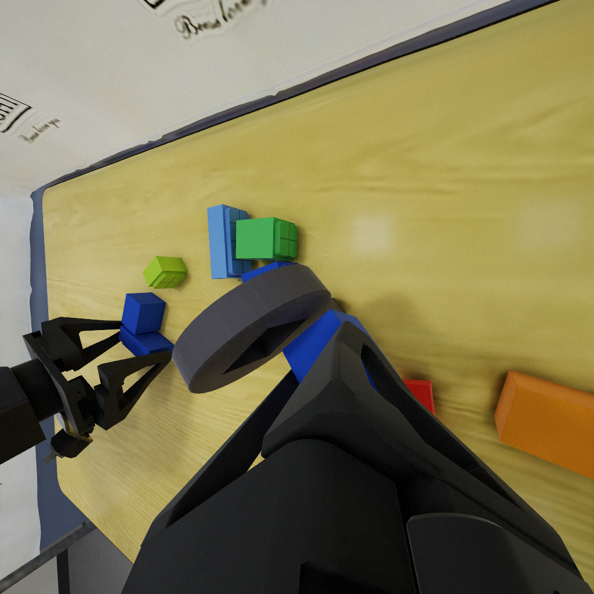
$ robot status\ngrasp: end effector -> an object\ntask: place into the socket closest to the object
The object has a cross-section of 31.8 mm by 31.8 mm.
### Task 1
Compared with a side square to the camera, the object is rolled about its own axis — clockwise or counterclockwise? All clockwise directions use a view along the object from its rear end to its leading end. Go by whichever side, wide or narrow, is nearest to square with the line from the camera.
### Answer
Counterclockwise
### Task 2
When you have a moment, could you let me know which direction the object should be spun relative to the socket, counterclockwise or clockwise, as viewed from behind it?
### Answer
Counterclockwise
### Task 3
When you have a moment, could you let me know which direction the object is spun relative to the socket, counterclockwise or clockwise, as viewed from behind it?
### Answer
Clockwise
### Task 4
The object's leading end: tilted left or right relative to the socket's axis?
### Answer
Right
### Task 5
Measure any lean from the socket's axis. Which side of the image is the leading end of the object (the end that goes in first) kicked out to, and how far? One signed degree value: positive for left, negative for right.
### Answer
-5.8°
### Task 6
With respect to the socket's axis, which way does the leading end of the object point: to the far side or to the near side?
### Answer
Far side
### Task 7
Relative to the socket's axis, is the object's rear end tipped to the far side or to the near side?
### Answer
Near side
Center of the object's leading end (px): [321, 332]
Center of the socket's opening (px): [267, 344]
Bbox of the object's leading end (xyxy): [281, 308, 356, 350]
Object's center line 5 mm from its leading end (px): [326, 340]
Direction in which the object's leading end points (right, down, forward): [-0.47, -0.75, 0.46]
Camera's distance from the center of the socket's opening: 14.2 cm
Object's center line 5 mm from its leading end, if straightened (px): [327, 340]
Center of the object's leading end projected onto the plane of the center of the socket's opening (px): [308, 315]
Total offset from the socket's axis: 0.0254 m
